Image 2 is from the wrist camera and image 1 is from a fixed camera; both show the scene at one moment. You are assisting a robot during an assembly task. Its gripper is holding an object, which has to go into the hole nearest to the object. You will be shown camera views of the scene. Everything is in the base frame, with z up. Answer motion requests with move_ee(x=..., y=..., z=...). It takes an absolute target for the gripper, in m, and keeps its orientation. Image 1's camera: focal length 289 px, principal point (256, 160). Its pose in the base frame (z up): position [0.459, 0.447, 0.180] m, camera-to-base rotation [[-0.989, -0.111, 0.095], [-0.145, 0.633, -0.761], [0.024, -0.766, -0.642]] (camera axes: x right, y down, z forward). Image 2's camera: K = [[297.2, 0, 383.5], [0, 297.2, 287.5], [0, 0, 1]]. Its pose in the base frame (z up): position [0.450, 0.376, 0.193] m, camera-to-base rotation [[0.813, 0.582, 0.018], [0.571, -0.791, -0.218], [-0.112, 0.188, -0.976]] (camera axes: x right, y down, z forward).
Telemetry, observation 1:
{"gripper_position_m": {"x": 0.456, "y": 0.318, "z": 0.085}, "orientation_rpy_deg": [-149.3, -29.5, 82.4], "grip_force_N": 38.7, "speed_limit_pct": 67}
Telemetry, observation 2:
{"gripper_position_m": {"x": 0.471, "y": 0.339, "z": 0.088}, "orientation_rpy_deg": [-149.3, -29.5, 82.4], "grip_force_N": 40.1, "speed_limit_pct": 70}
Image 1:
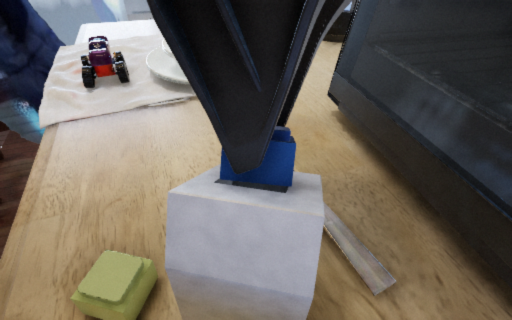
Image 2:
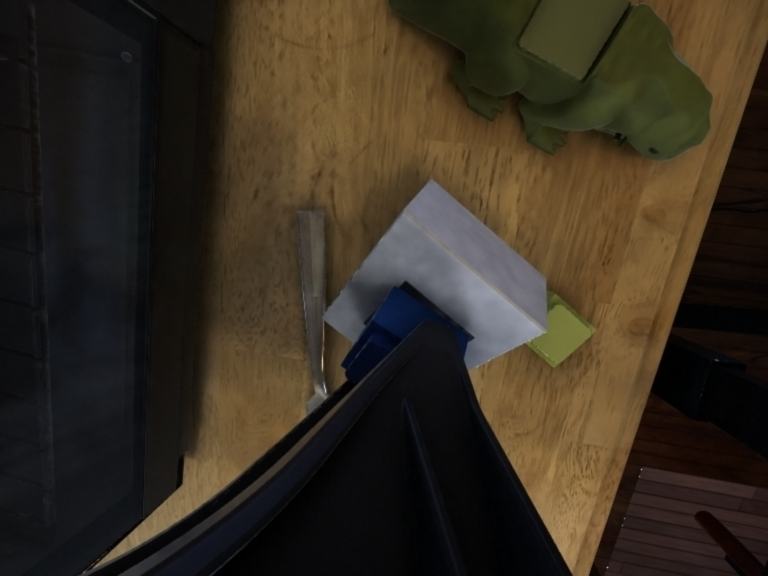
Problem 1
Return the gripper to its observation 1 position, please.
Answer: move_ee(x=0.456, y=0.318, z=0.085)
